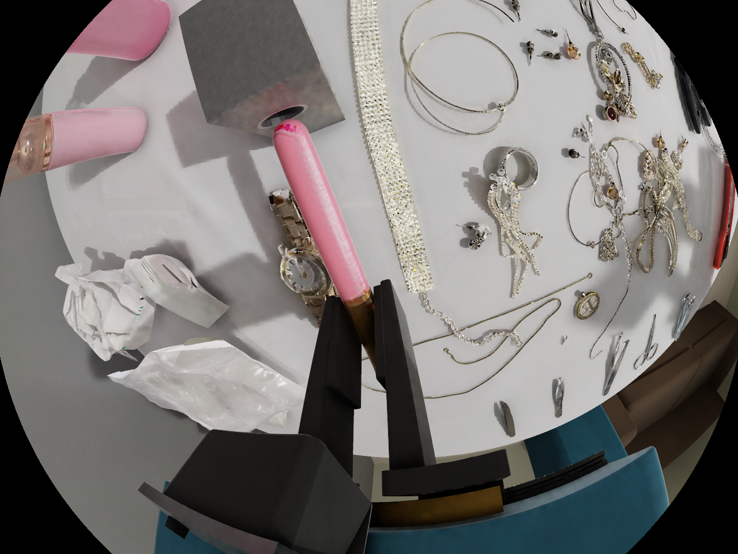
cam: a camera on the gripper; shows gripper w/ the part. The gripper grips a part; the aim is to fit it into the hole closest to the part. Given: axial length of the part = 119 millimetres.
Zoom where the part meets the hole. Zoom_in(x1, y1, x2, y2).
zoom_in(200, 80, 390, 270)
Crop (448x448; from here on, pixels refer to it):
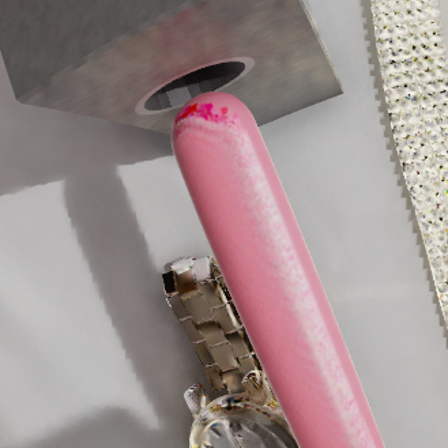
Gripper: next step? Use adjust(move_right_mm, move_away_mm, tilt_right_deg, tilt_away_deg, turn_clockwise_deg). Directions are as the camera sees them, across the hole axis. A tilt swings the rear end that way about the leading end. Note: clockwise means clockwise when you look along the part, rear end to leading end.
adjust(0.1, -3.3, -1, 2, 0)
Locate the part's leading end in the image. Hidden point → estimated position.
(198, 96)
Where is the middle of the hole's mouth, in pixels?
(194, 86)
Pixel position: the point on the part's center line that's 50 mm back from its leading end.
(321, 391)
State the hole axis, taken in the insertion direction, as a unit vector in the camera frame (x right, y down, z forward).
[-0.33, -0.86, -0.39]
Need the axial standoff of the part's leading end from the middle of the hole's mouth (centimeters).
0.09 cm
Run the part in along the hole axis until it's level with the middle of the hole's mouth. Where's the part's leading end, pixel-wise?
(196, 91)
